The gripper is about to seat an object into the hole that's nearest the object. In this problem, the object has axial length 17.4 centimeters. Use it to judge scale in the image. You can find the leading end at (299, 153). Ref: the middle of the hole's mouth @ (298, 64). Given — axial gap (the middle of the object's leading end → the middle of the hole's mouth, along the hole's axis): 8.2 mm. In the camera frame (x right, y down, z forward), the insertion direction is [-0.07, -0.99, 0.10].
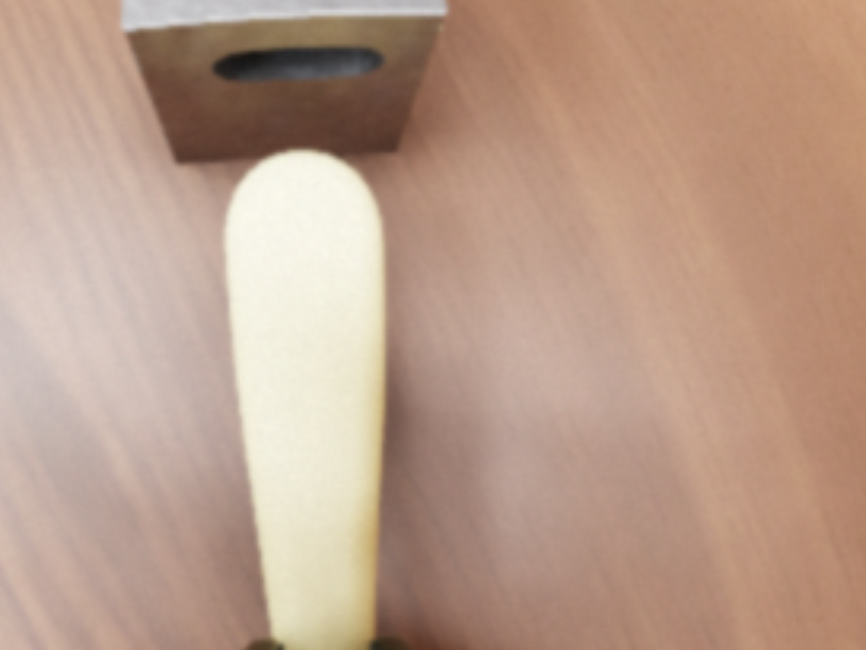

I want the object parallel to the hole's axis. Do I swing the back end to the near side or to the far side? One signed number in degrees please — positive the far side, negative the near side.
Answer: 4

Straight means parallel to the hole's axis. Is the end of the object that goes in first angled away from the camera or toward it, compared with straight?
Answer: away

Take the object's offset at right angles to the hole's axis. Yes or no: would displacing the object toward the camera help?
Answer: Yes

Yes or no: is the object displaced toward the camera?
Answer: No

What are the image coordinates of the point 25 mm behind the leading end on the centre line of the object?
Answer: (308, 317)

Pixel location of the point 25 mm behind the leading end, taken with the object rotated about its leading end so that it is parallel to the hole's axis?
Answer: (310, 319)

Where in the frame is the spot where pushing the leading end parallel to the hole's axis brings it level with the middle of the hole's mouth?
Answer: (296, 104)

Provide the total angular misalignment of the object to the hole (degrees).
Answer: 4
